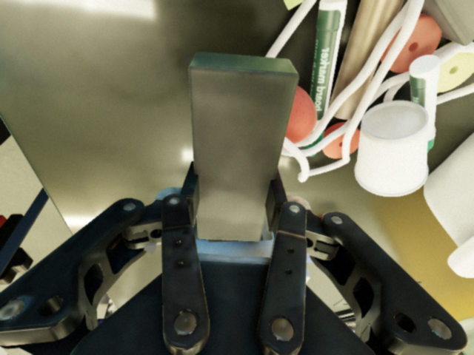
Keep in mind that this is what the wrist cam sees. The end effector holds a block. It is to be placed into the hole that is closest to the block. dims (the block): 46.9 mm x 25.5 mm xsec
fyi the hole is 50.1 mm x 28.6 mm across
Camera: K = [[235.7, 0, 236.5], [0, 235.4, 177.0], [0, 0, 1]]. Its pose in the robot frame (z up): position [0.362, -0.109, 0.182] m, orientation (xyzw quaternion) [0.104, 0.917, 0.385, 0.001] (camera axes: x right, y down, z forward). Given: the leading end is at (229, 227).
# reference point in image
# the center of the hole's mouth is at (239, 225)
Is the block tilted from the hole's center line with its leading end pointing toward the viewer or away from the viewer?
toward
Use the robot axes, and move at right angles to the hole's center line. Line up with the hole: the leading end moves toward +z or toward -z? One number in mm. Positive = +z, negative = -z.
-2.4
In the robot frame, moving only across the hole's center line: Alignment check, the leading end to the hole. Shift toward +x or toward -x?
-x
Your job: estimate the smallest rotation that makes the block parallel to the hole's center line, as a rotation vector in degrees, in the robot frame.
[-4, 1, 0]
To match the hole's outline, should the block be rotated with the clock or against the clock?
against
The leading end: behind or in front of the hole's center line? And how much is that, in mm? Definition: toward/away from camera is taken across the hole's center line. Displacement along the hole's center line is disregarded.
3.7 mm in front
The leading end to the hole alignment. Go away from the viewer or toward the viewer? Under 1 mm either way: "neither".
away
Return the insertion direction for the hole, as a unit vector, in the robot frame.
[0.26, 0.96, 0.00]
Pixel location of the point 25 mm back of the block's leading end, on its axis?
(231, 205)
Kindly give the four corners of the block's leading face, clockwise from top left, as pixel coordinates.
(201, 213), (257, 216), (260, 242), (197, 239)
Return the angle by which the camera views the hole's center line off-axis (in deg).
34
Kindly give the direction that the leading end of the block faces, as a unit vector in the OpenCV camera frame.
[-0.08, 0.76, 0.65]
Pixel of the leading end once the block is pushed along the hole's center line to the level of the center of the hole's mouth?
(229, 228)
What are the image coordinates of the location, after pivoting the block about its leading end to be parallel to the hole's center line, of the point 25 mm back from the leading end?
(231, 207)
